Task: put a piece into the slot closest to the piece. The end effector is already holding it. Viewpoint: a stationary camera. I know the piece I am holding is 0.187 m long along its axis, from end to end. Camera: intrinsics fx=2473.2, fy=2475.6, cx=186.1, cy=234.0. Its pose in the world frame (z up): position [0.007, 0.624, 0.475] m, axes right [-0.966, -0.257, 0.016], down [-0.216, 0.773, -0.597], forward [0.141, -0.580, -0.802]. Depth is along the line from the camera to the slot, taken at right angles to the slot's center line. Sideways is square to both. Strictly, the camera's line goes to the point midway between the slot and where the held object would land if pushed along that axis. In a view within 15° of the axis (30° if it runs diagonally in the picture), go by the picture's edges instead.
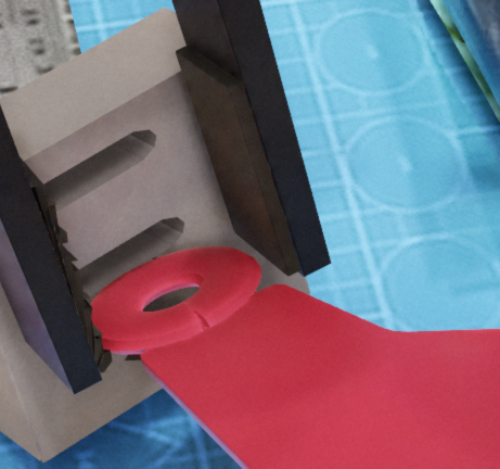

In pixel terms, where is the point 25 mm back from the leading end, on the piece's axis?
[186, 307]
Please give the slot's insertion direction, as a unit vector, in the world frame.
[0.70, -0.55, -0.46]
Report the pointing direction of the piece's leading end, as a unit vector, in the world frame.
[0.67, -0.52, -0.53]
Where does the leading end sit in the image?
[125, 277]
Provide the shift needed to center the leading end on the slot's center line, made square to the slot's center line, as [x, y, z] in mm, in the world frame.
[0.1, 0.2, -0.1]
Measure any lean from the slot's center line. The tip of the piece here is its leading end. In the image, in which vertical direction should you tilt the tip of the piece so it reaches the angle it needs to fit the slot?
Up
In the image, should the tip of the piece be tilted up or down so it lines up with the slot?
up
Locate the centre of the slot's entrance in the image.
[108, 268]
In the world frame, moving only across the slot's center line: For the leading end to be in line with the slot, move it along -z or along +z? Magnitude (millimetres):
0 mm
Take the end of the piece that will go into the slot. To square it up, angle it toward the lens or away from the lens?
Toward the lens
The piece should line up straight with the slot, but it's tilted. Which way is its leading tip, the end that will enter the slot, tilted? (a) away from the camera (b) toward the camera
a
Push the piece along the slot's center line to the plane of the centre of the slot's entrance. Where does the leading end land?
[109, 267]
